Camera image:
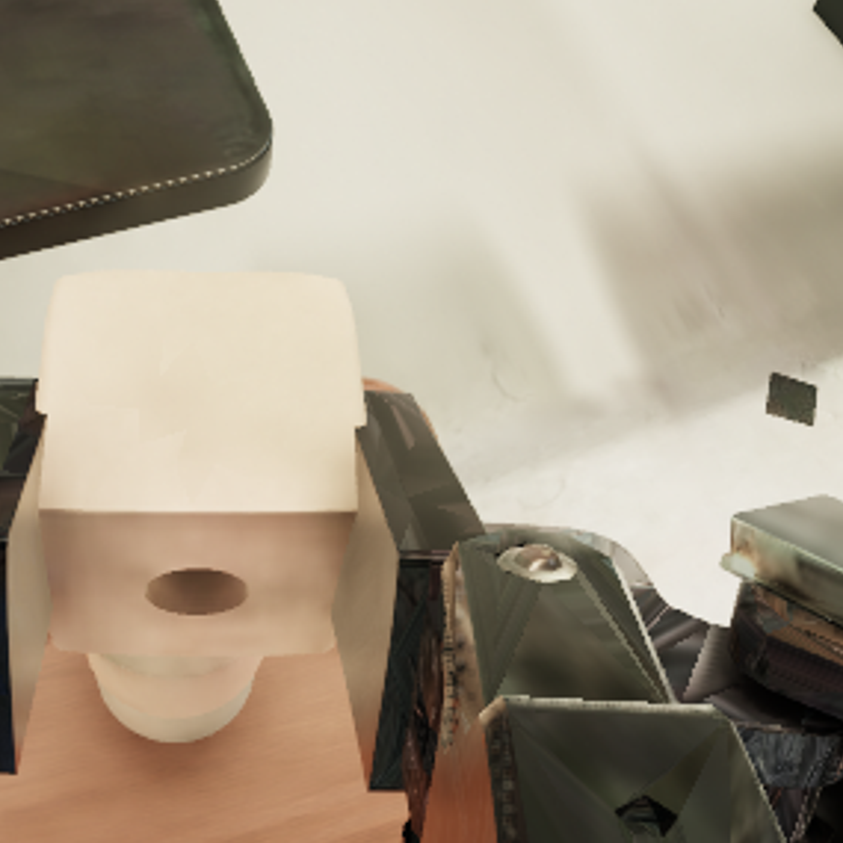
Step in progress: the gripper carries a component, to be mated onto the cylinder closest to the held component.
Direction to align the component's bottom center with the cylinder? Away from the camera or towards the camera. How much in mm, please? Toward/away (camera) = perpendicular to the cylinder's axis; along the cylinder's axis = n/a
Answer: Away, 5.1 mm
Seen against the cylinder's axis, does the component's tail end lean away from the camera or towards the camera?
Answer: Away
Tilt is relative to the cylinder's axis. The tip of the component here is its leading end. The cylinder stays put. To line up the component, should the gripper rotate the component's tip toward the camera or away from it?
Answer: Rotate the tip 9° away from the camera.
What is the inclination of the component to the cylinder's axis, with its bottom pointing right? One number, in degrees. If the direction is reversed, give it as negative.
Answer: -1
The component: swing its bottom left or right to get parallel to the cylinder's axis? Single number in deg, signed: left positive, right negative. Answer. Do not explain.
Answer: -1
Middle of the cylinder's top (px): (171, 573)
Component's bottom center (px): (194, 544)
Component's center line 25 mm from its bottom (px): (200, 412)
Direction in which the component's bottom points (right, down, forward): [0.01, 0.67, 0.75]
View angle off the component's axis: 30 degrees
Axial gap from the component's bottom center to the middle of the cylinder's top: 25.0 mm
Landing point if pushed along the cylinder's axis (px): (194, 609)
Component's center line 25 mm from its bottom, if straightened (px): (194, 449)
